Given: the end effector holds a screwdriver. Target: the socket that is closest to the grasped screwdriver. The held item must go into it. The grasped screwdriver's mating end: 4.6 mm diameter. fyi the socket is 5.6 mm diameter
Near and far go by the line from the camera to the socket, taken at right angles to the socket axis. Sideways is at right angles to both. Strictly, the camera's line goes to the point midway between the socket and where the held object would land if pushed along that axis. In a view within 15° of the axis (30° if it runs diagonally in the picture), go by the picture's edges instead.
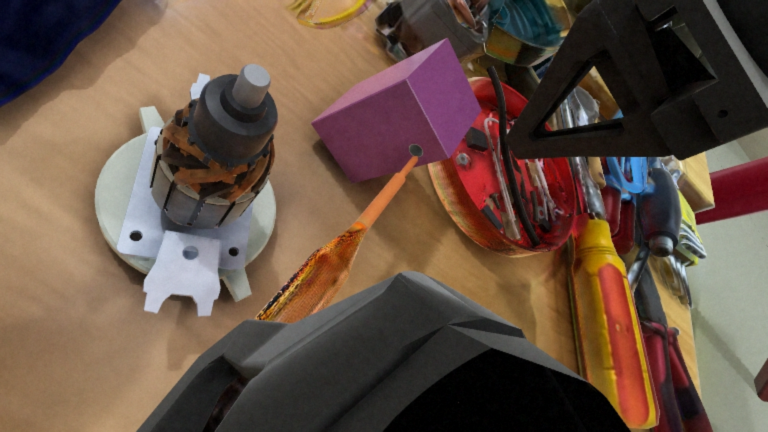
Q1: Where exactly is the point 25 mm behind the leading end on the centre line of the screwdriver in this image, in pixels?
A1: (387, 193)
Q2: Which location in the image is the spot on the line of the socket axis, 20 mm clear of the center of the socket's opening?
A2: (392, 181)
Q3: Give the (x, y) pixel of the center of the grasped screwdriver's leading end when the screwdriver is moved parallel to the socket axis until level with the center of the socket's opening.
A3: (419, 153)
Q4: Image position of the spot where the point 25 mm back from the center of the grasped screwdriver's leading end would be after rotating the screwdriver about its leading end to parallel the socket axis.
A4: (386, 196)
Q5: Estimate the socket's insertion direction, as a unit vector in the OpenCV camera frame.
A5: [0.47, -0.64, 0.60]
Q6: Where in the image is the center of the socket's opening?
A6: (415, 150)
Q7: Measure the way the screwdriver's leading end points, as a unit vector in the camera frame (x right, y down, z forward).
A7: [0.46, -0.61, 0.64]
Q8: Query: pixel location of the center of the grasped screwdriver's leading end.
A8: (416, 156)
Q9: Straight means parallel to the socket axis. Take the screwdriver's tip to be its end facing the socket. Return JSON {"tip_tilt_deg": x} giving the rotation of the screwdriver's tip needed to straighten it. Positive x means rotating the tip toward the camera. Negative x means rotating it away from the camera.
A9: {"tip_tilt_deg": 3}
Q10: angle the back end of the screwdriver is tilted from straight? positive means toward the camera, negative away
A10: +3°
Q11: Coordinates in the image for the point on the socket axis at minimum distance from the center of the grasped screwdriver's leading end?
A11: (413, 153)
